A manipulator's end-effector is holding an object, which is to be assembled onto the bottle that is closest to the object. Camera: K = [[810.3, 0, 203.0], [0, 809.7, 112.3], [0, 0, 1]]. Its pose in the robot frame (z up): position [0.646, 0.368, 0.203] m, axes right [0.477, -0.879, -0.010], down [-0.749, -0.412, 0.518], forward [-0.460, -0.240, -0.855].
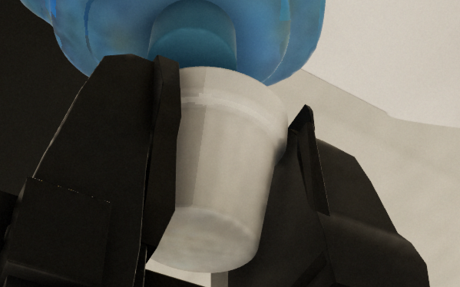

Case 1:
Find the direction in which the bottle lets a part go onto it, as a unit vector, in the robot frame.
[0.00, 0.00, -1.00]
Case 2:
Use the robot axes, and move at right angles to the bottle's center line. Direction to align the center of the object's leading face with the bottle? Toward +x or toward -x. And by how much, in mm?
+x, 2 mm
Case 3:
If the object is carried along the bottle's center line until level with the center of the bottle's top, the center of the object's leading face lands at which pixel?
[212, 92]
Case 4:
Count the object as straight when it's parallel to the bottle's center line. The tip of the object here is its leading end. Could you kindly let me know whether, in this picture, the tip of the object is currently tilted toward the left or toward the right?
The tip is tilted toward the right.
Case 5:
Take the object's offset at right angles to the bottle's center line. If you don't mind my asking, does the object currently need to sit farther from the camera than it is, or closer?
closer
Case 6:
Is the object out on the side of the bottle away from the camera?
Yes
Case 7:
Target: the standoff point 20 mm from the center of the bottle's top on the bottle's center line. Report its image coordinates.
[188, 133]
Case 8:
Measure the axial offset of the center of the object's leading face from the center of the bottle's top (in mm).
8 mm
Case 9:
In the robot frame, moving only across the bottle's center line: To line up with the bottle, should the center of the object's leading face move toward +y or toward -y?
+y
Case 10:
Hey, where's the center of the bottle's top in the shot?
[191, 69]
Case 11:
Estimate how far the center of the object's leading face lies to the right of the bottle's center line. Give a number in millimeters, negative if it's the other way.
4
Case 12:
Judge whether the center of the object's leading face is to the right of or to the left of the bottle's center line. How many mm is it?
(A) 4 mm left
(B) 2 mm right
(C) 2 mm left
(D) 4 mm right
D
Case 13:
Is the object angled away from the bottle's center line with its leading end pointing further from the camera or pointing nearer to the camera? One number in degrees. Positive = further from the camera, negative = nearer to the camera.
-20
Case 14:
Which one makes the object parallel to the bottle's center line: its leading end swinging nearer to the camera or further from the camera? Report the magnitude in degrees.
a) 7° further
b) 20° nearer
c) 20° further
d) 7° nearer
c
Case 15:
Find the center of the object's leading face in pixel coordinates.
[212, 115]
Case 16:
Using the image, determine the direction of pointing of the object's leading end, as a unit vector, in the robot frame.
[0.36, 0.07, -0.93]
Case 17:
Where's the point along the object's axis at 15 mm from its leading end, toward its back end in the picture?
[201, 192]
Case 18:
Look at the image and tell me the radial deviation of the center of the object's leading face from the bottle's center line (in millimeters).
6 mm
